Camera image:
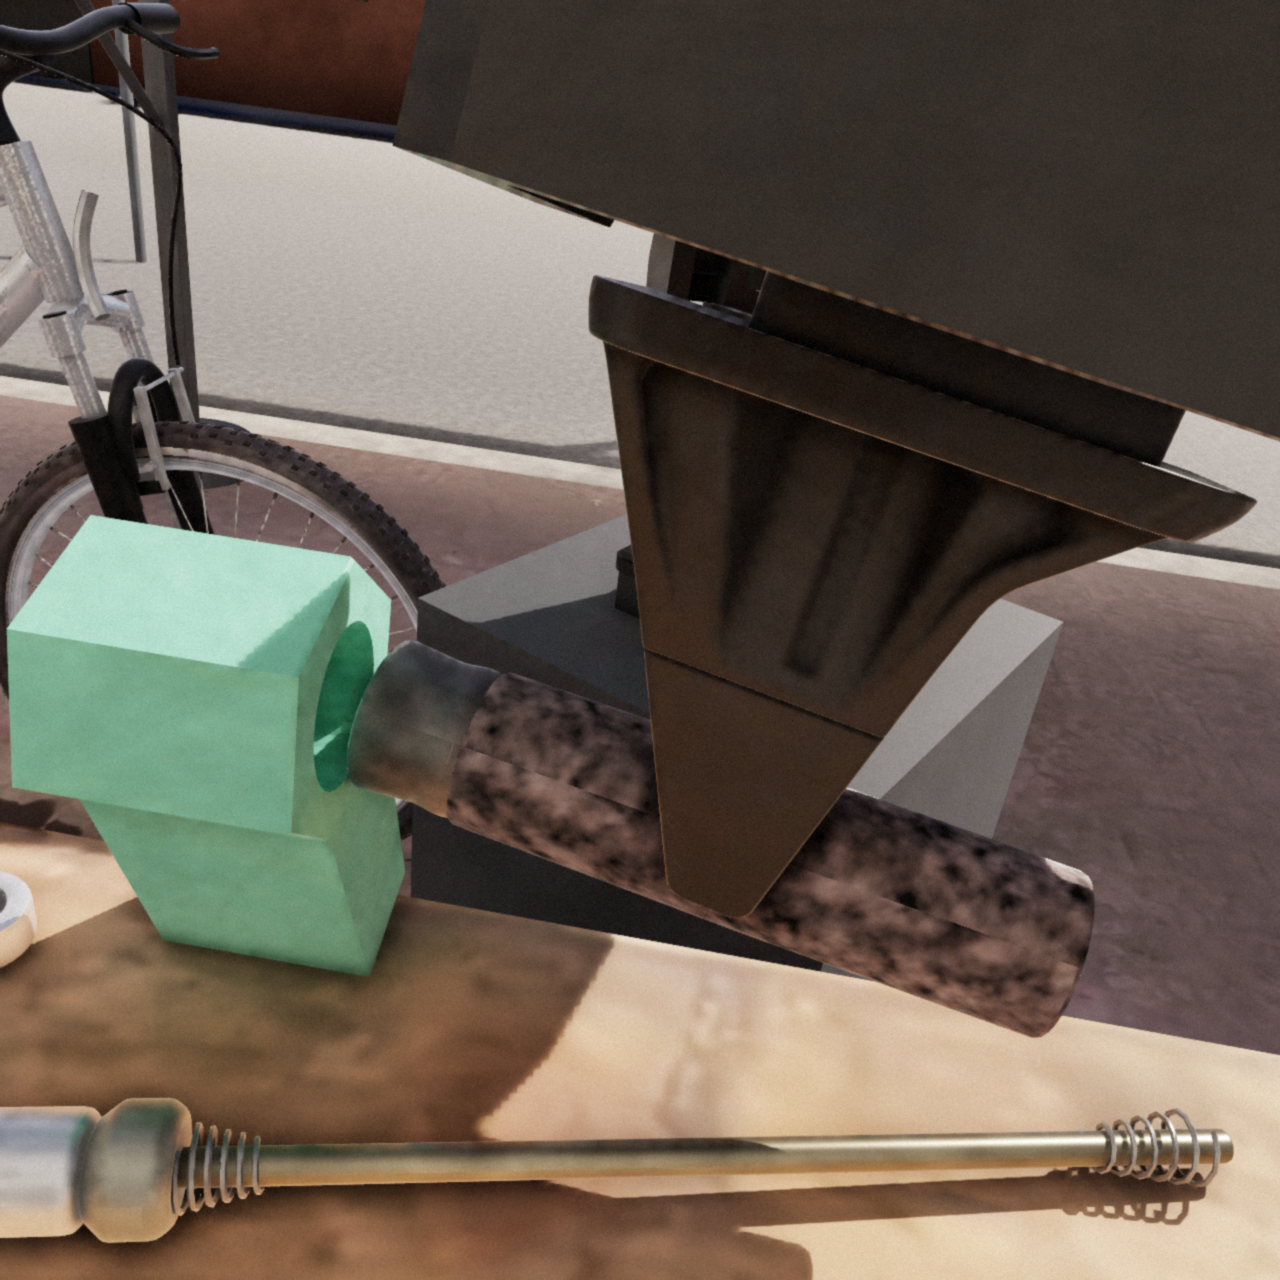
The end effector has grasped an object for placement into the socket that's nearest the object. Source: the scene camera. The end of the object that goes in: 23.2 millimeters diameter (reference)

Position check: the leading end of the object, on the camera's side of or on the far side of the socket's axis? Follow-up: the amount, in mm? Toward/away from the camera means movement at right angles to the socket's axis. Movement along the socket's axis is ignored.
far side, 8.9 mm
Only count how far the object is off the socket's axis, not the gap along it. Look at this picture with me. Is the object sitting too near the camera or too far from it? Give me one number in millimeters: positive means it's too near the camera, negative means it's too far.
-8.9 mm
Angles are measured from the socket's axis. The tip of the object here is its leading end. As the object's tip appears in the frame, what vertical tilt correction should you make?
Tip tilted down
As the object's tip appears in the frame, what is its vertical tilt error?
Tip tilted up
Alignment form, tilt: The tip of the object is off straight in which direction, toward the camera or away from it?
The tip is off straight by 3° away from the camera.
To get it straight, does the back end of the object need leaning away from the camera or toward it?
Away from the camera
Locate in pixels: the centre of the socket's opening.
(345,706)
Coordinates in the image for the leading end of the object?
(379,710)
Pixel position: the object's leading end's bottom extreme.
(351,785)
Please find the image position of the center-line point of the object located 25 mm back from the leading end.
(539,769)
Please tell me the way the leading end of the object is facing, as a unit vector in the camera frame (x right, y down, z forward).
[-0.94, -0.33, 0.12]
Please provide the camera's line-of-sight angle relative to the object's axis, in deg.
72°
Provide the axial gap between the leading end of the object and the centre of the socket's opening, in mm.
2.3 mm
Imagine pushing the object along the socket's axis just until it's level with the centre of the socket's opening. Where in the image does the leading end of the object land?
(363,708)
